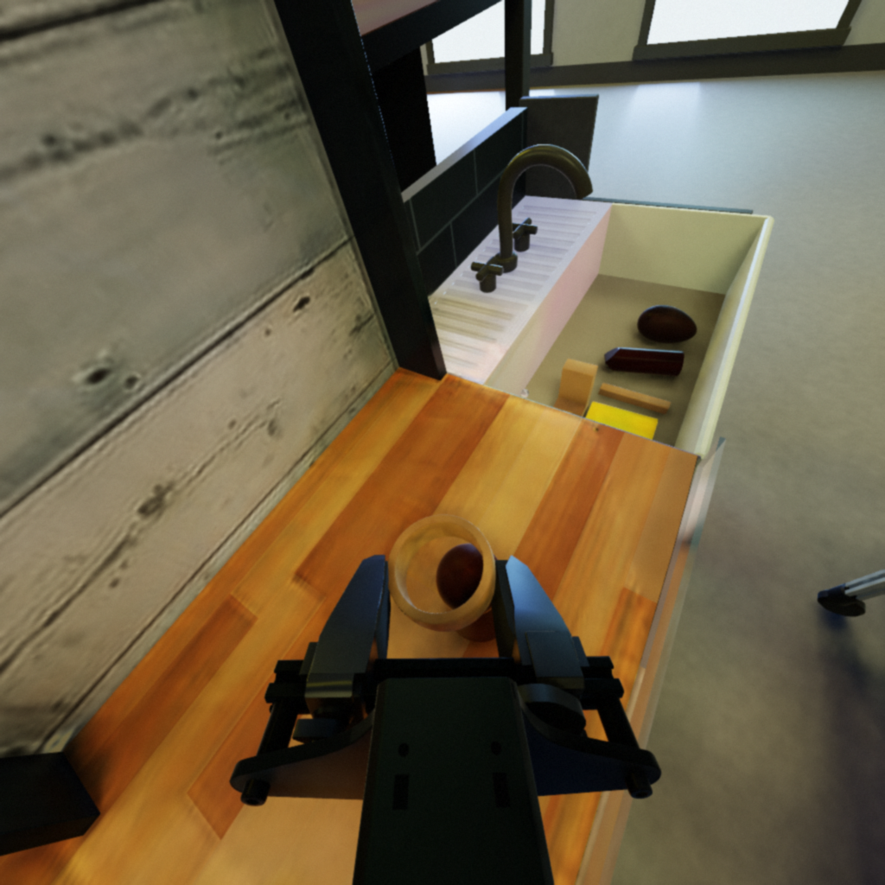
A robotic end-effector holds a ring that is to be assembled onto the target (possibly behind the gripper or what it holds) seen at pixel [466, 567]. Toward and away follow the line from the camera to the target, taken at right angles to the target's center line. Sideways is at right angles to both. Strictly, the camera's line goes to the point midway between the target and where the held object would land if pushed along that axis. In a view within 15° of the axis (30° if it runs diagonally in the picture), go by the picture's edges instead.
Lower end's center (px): x=446, y=576
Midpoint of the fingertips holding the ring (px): x=442, y=571
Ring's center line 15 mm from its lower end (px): x=438, y=564
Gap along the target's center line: 3.6 mm
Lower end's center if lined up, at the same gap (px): x=465, y=565
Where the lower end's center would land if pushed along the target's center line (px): x=447, y=578
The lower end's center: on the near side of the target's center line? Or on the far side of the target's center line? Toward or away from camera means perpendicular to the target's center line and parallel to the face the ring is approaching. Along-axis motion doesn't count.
Near side
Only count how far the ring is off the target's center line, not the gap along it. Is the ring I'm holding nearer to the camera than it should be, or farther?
It's nearer than it should be.
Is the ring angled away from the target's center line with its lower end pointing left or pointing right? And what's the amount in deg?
Right, 2°
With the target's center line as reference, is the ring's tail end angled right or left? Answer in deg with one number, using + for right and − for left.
-2
